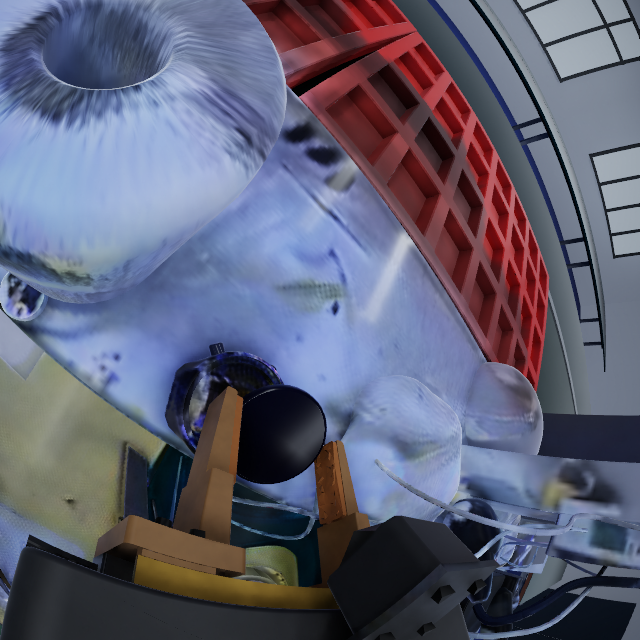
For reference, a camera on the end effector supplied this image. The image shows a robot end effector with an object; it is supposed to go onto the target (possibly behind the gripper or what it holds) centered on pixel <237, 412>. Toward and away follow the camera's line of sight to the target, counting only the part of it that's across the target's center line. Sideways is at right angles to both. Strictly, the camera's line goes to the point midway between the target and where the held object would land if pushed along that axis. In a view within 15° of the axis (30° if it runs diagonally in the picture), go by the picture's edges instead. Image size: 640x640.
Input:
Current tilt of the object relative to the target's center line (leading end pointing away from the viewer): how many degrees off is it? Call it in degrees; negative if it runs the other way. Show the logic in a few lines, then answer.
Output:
Leading end at [274, 436]
10 mm back along its center line: [283, 448]
If it were straight, that would be at [288, 442]
The difference has a component of 1.6 px toward the viewer
At about 2.17 px/mm, that's 1.6 / 2.17 = 0.7 mm
Its back end leans asin(0.7 / 10) = 4° that way, so its leading end points away from the viewer
Answer: 4
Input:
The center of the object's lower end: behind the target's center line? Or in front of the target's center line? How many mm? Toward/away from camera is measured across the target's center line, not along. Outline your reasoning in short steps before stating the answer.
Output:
Leading end at [274, 436], target at [237, 412]
Gap along the axis ≈ 7.8 mm
Pushed straight on, it lands at [265, 432]
Its miss has a component of 33.8 px away from the viewer
Scale that way ≈ 2.15 px/mm
Offset = 33.8 / 2.15 = 15.7 mm
Answer: 15.7 mm behind
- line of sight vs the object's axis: 33°
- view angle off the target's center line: 26°
